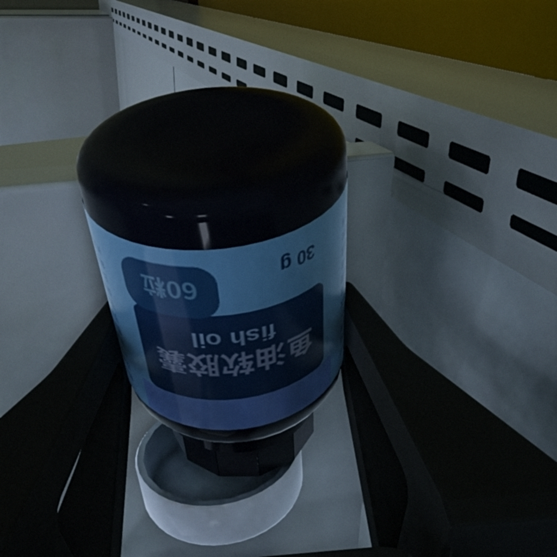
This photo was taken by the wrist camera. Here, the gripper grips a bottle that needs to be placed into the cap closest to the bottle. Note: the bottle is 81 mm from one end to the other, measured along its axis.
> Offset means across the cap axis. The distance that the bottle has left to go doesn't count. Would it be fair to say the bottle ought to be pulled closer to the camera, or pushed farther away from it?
pulled
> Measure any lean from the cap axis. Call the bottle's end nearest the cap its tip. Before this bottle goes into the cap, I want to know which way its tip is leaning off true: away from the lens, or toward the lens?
Away from the lens
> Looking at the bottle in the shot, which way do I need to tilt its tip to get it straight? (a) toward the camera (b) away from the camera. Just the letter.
a
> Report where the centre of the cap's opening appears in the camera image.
(218, 444)
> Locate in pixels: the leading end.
(244, 418)
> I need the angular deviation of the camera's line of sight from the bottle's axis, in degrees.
41
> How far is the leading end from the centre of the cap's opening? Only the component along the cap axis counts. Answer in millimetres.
4.4 mm
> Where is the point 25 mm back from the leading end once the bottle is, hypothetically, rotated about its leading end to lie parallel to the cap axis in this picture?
(234, 337)
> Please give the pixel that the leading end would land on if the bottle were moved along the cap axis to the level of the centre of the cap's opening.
(246, 431)
